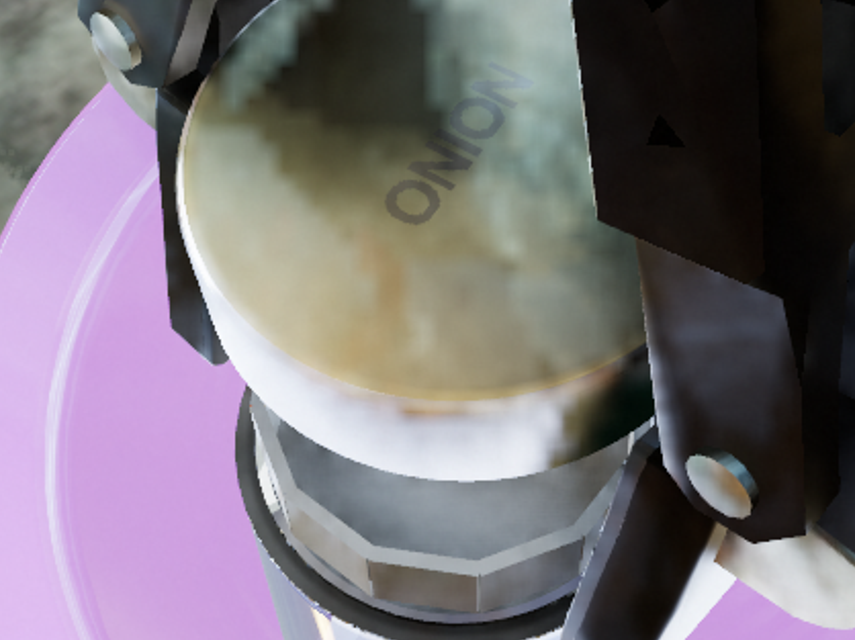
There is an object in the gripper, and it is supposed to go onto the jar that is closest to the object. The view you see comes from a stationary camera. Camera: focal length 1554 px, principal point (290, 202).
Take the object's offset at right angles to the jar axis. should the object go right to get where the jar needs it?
no
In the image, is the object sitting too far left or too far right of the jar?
Right
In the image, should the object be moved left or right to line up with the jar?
Left
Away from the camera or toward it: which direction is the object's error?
Away from the camera.
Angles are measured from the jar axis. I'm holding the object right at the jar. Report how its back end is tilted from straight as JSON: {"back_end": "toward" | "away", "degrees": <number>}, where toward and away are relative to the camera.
{"back_end": "toward", "degrees": 2}
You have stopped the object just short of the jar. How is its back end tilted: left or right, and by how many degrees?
Left, 2°
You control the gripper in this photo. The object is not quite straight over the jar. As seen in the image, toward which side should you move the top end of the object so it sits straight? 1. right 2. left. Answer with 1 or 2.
1
